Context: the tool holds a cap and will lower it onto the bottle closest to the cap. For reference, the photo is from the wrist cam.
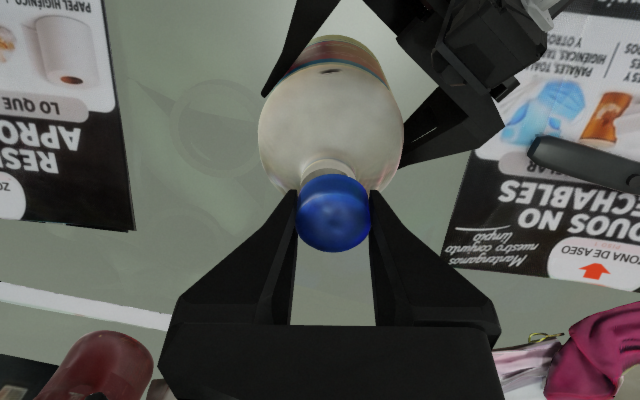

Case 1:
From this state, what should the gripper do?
Swing the cap's back end 9° nearer to the camera, pivoting on its leading end. Shift the cap 2.2 mm to the left. Then guide it straight on.

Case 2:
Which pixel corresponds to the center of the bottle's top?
(327, 194)

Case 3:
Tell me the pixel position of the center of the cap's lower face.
(333, 202)

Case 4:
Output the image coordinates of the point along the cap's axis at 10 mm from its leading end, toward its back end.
(333, 219)

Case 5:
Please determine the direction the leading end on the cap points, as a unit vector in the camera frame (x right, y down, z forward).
[0.03, -0.62, 0.78]

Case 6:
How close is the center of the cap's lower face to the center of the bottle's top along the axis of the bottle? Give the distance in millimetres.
7.1 mm

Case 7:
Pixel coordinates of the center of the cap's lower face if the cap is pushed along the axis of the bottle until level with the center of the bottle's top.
(333, 194)
